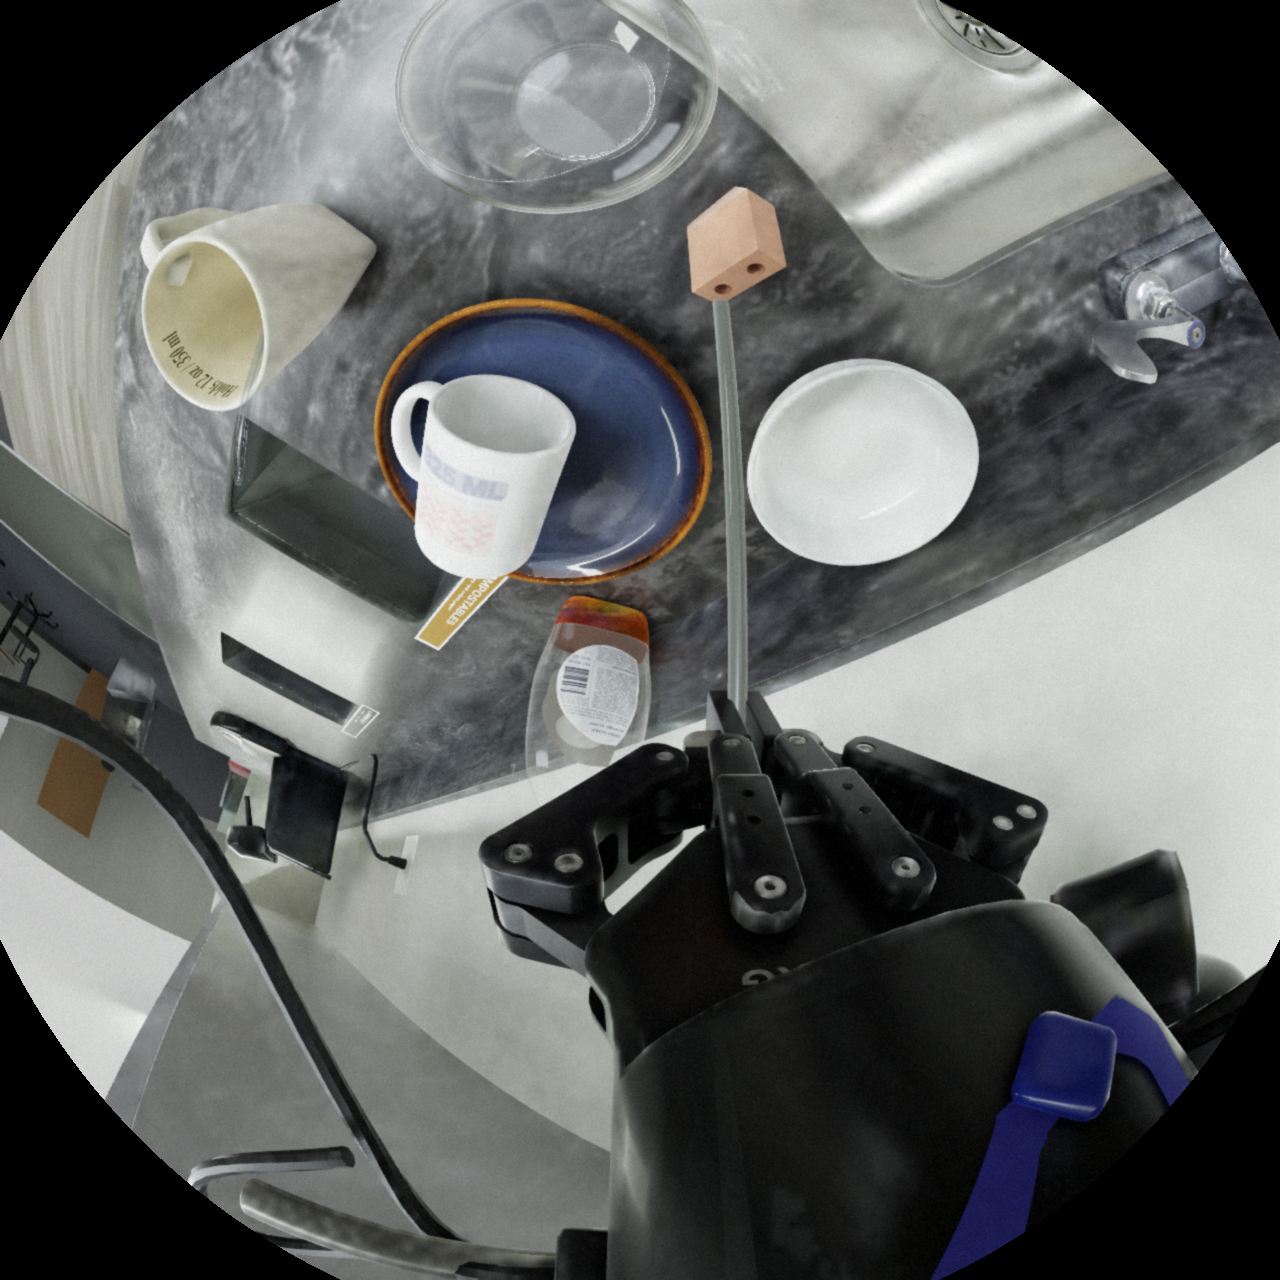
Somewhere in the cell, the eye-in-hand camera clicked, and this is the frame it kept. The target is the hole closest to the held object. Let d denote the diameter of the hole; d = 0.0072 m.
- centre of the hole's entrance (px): (723, 289)
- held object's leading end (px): (720, 303)
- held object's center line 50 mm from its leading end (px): (729, 402)
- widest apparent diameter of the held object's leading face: 16 px
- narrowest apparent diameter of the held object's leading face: 10 px
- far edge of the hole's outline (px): (723, 294)
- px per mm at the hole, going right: 2.5
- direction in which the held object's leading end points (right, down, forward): [0.00, -1.00, 0.02]
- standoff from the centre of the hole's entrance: 0.0032 m
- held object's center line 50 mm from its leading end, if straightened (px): (728, 407)
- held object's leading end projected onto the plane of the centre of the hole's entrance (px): (720, 297)

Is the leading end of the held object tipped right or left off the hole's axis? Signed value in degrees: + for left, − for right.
0

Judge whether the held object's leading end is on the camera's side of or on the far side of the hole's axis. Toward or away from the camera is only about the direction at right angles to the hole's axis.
far side

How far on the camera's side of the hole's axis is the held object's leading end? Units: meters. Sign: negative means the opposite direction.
-0.0059

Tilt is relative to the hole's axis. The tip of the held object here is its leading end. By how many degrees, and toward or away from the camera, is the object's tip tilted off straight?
5 degrees, away from the camera.

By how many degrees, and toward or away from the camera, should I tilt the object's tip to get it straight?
5 degrees, toward the camera.
